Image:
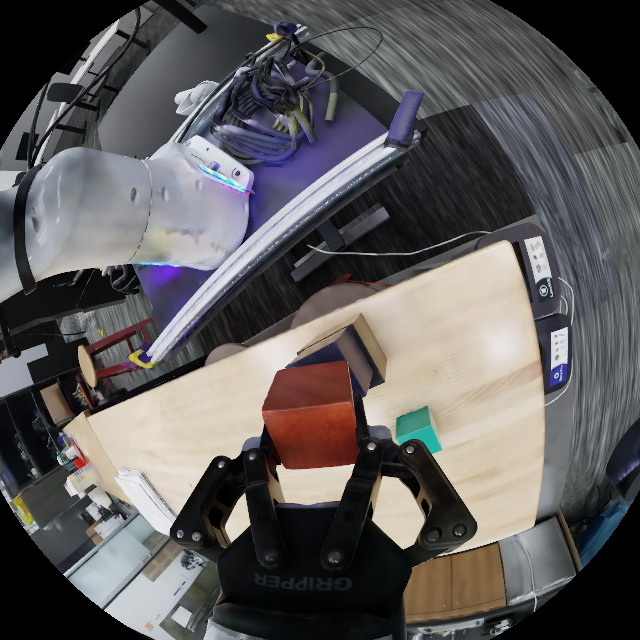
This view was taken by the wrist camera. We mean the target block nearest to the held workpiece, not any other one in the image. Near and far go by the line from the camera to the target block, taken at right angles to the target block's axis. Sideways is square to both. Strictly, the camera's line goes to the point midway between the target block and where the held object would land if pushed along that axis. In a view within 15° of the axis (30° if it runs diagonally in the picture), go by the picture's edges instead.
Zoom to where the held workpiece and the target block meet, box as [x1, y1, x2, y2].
[230, 290, 410, 470]
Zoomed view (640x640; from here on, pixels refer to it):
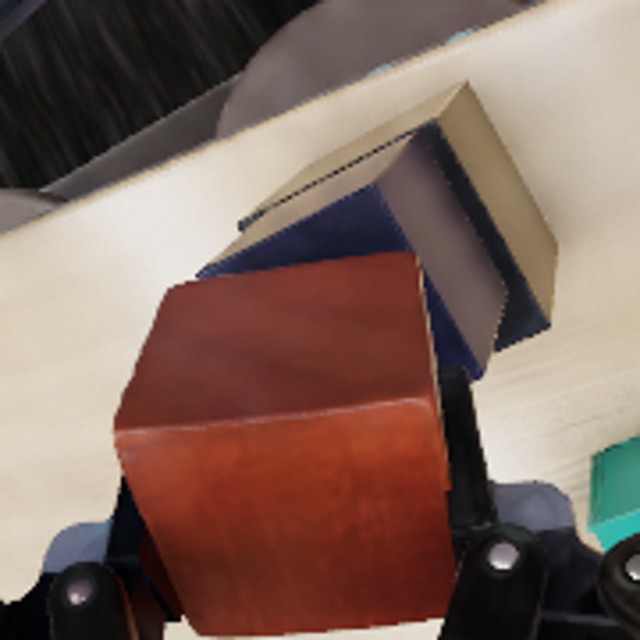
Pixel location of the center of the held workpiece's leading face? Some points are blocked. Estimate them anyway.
[314, 371]
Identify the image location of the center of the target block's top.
[335, 327]
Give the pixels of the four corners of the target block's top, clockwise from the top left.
[193, 274], [375, 183], [486, 379], [300, 449]
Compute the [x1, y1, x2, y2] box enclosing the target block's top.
[193, 183, 486, 449]
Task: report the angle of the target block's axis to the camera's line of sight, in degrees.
30°
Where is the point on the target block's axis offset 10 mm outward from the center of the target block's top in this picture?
[322, 347]
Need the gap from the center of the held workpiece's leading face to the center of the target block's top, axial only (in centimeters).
1.46 cm
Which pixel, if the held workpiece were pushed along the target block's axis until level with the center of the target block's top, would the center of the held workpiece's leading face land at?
[333, 341]
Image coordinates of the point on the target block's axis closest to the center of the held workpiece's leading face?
[316, 357]
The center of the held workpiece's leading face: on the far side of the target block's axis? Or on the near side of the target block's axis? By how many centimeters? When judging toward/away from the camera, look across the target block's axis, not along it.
Far side, 0.31 cm
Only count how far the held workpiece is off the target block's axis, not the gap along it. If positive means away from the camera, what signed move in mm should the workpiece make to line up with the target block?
-3.1 mm
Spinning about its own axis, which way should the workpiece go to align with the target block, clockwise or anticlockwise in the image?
It should go anticlockwise.
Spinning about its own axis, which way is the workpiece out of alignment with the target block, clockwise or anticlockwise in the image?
It's out clockwise.
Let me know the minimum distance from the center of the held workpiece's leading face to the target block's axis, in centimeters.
0.34 cm
